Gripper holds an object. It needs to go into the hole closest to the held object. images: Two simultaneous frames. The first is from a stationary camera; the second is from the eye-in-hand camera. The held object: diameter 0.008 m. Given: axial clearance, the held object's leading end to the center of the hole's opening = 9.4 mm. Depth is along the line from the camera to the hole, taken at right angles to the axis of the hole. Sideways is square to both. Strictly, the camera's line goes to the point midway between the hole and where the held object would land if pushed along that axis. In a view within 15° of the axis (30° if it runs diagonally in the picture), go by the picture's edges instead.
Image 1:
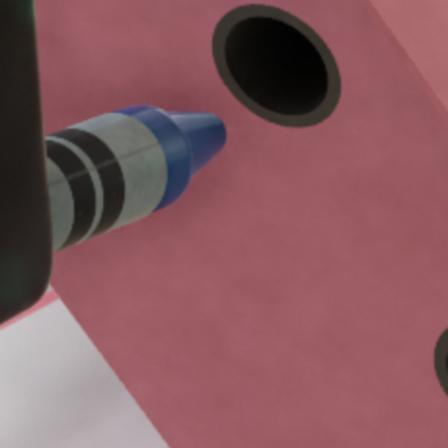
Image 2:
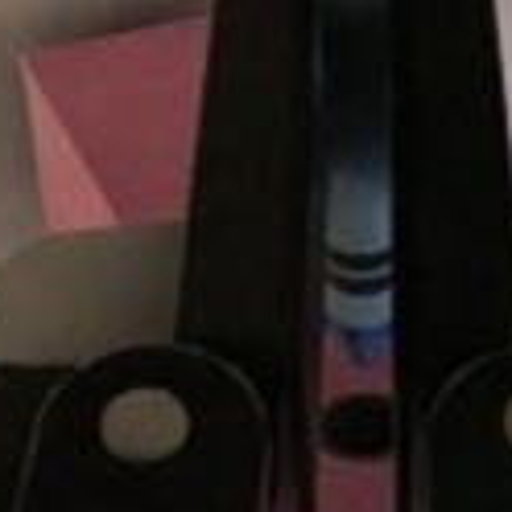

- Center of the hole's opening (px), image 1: (276, 66)
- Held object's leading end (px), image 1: (214, 131)
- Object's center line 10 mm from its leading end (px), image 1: (142, 158)
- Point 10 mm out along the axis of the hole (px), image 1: (213, 137)
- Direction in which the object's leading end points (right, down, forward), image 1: [0.49, -0.20, 0.85]
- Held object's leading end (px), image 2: (365, 358)
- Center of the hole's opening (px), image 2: (365, 426)
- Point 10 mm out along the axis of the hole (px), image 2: (363, 353)
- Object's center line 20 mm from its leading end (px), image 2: (362, 250)
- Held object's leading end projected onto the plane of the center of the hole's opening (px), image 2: (367, 427)
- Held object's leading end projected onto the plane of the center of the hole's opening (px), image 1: (273, 63)
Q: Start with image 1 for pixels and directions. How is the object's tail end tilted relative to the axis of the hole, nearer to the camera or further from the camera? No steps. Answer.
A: Nearer
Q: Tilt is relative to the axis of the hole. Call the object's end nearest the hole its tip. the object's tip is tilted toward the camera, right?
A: no
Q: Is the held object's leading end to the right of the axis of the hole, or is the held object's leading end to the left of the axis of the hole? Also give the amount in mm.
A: 0.3 mm left
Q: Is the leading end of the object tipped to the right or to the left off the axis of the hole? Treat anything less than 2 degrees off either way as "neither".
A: Right
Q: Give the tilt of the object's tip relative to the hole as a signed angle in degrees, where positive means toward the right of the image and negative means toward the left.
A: +15°
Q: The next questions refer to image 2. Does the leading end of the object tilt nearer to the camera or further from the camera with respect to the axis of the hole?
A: Further
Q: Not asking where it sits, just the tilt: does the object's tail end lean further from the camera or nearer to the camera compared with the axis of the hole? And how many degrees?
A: 21 degrees nearer
